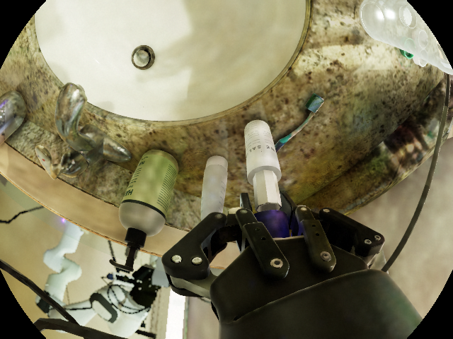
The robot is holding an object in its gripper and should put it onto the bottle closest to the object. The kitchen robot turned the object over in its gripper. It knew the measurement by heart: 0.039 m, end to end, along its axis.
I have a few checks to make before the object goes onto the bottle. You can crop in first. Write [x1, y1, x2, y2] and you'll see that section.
[230, 170, 330, 270]
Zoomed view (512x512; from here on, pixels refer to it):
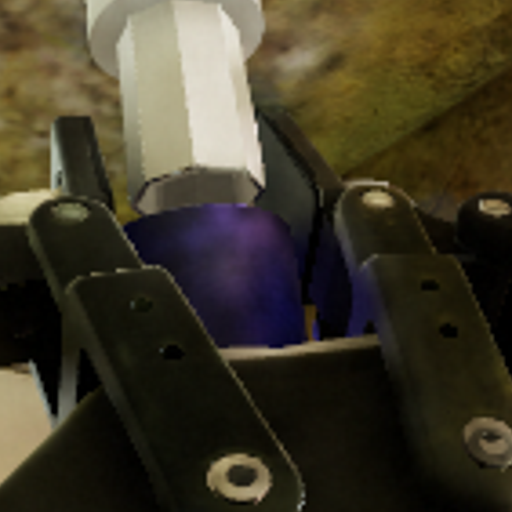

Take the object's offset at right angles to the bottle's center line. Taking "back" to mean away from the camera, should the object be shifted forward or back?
forward

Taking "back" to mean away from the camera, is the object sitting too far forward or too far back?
too far back

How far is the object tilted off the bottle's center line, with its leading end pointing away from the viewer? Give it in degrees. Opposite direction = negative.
0.4
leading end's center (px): [192, 250]
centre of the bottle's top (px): [198, 199]
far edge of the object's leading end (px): [196, 289]
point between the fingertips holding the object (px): [169, 156]
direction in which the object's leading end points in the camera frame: [0.02, -0.73, 0.68]
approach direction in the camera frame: [0.03, -0.74, 0.67]
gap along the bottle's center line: 6.6 mm
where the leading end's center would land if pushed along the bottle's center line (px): [189, 217]
